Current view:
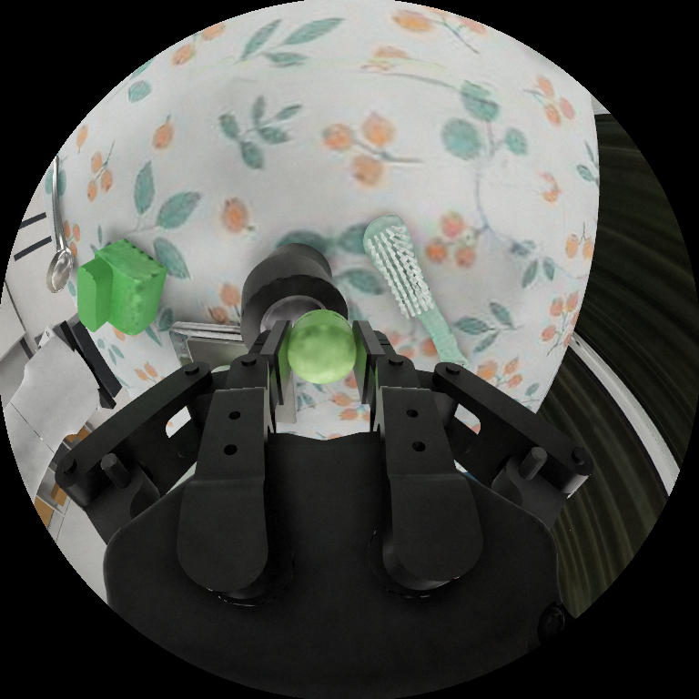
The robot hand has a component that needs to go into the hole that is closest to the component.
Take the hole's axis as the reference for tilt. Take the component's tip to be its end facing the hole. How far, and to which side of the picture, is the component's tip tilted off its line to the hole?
10.7° to the right

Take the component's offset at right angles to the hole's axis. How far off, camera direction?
3 mm too far from the camera.

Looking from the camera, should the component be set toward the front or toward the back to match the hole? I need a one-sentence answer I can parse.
It should be set toward the front.

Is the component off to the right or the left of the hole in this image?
The right

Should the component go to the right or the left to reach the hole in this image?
The left

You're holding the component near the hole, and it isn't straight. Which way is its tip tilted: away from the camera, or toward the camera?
away

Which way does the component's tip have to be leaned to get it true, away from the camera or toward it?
Toward
